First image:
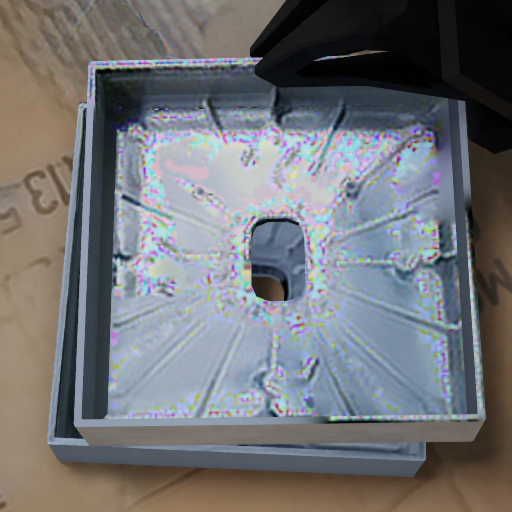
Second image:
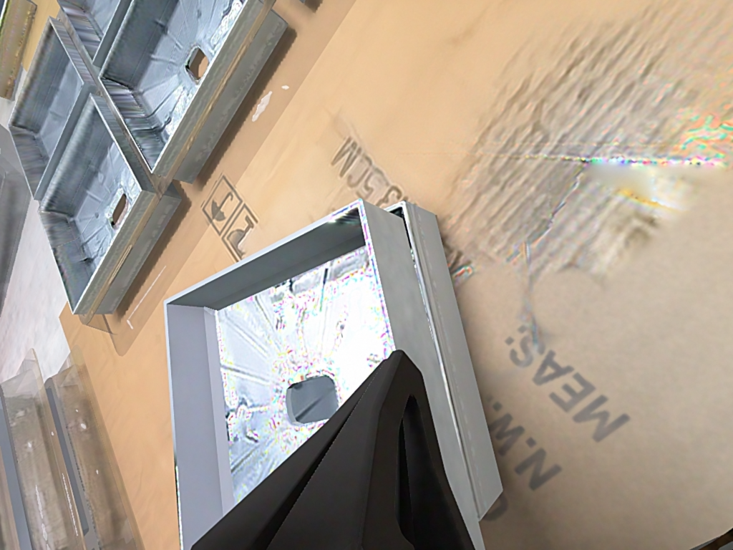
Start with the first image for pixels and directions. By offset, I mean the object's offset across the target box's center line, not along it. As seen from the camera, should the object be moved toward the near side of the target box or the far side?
near

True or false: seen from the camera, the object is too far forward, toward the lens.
False

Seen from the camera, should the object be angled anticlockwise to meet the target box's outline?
No

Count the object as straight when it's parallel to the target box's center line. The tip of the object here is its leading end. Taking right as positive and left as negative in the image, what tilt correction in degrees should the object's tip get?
-4°

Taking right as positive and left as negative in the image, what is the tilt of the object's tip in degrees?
4°

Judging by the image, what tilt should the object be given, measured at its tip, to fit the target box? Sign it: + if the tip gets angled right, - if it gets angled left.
-4°

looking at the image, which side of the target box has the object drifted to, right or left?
right

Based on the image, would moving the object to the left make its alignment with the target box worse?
No
